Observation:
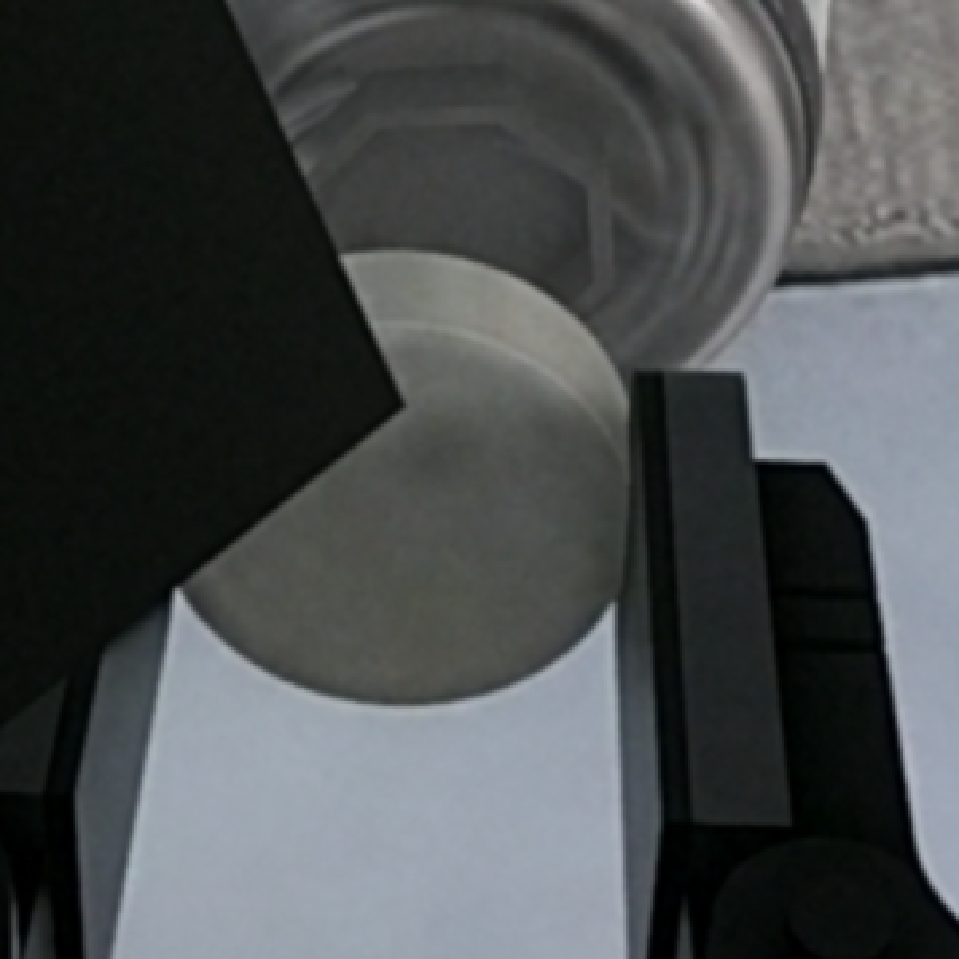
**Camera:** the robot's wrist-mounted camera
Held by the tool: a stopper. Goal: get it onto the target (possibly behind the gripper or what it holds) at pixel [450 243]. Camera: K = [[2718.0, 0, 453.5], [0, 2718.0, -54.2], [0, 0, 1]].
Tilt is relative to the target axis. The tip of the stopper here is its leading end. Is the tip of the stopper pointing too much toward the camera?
No
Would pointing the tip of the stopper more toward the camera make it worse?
No
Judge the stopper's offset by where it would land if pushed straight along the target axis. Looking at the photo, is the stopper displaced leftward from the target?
Yes
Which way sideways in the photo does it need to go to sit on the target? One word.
right
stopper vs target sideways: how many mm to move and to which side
2.5 mm, right
